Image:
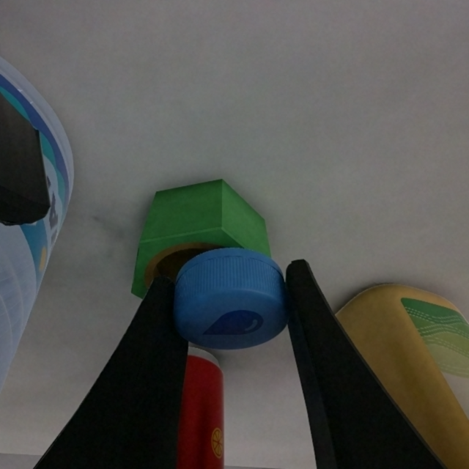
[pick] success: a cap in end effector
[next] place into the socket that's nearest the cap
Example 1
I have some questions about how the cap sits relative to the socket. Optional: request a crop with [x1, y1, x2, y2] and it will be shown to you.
[90, 90, 380, 380]
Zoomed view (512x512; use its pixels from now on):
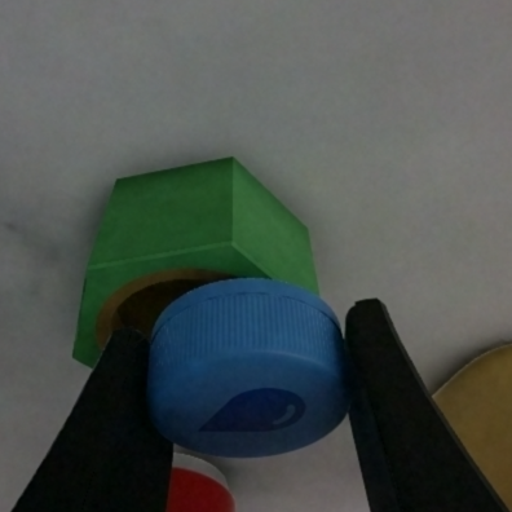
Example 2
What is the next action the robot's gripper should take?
Tilt the cap's back end 2.5 degrees toward the camera, pivoting on its leading end. Shift the cap 9.5 mm left and 10.3 mm away from the camera. Then guide it straight in.
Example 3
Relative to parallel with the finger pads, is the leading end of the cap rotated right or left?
left
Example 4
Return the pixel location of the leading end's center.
(247, 343)
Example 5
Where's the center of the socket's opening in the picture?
(194, 340)
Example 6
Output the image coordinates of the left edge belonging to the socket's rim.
(109, 338)
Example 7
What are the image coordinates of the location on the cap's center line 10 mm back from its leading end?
(249, 395)
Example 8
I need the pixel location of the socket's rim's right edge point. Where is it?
(277, 341)
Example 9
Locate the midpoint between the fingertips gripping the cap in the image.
(249, 349)
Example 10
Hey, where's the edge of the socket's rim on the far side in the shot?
(194, 389)
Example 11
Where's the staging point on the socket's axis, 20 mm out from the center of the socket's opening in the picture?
(186, 435)
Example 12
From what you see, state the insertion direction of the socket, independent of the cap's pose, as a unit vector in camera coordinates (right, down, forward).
[-0.03, -0.65, 0.76]
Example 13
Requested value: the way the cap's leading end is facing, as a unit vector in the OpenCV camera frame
[-0.05, -0.68, 0.73]
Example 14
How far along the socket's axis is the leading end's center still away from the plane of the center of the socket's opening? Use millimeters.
9.1 mm
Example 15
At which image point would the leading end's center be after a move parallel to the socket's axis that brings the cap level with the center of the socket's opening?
(246, 304)
